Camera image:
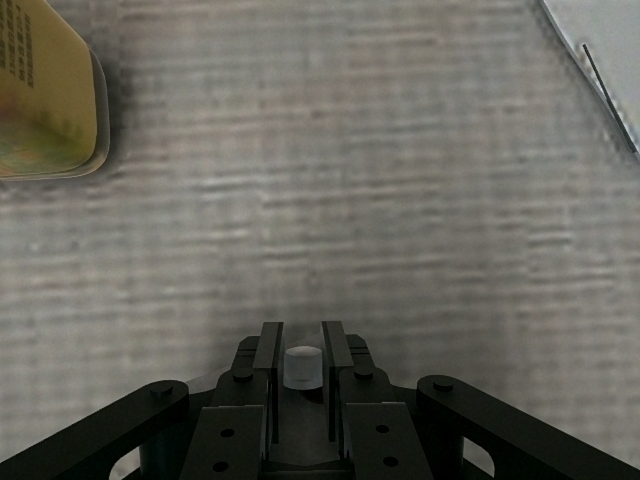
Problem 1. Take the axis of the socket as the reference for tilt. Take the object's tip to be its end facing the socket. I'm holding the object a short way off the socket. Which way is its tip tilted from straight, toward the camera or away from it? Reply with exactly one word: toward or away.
toward

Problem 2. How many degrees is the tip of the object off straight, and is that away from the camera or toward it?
23.4°, toward the camera

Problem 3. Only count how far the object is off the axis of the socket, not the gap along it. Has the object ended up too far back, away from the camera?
No

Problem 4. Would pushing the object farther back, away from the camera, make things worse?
No

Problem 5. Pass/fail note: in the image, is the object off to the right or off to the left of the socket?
Off to the left

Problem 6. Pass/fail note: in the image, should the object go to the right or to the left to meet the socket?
To the right
